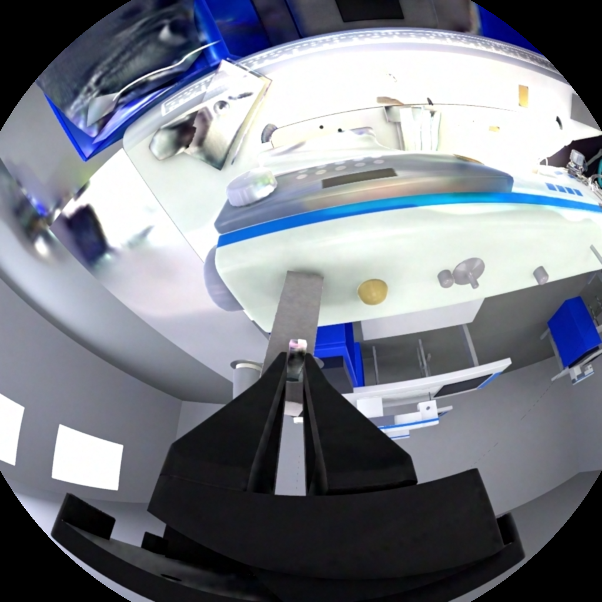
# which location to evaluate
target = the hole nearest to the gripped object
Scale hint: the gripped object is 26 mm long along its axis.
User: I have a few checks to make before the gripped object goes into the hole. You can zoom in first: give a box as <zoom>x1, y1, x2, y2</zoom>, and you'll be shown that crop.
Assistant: <zoom>240, 330, 340, 430</zoom>
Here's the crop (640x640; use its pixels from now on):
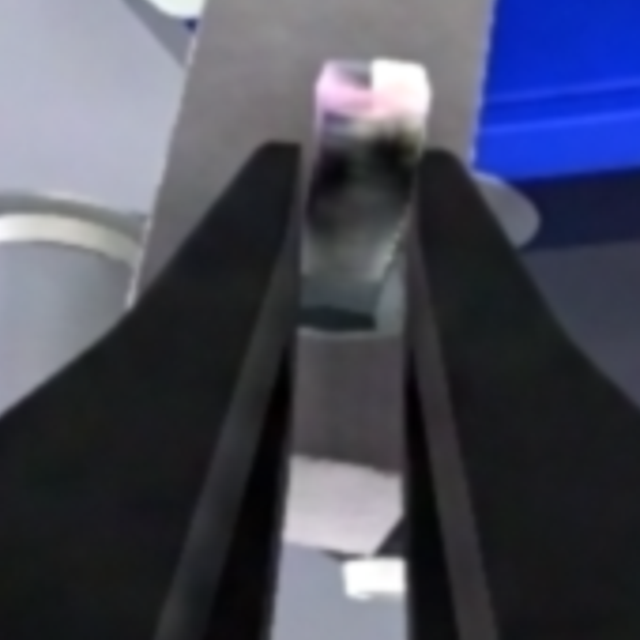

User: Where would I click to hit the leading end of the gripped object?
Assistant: [343, 255]

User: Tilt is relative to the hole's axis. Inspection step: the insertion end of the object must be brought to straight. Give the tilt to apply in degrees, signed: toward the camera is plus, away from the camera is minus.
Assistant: -5°

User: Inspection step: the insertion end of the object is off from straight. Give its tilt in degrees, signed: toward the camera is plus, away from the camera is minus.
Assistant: 5°

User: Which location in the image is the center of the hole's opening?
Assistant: [336, 290]

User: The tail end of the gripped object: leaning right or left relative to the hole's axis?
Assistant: Left

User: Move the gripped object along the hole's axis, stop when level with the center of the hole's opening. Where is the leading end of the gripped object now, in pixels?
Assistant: [340, 263]

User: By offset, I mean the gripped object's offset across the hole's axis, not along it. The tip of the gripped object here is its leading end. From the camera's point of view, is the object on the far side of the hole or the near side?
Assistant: The far side

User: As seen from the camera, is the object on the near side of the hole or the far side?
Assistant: far

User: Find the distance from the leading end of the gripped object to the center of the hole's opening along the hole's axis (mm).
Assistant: 1.9 mm

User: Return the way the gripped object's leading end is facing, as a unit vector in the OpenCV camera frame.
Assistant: [-0.10, 0.67, 0.74]

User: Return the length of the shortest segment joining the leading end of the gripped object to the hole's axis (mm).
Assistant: 2.4 mm
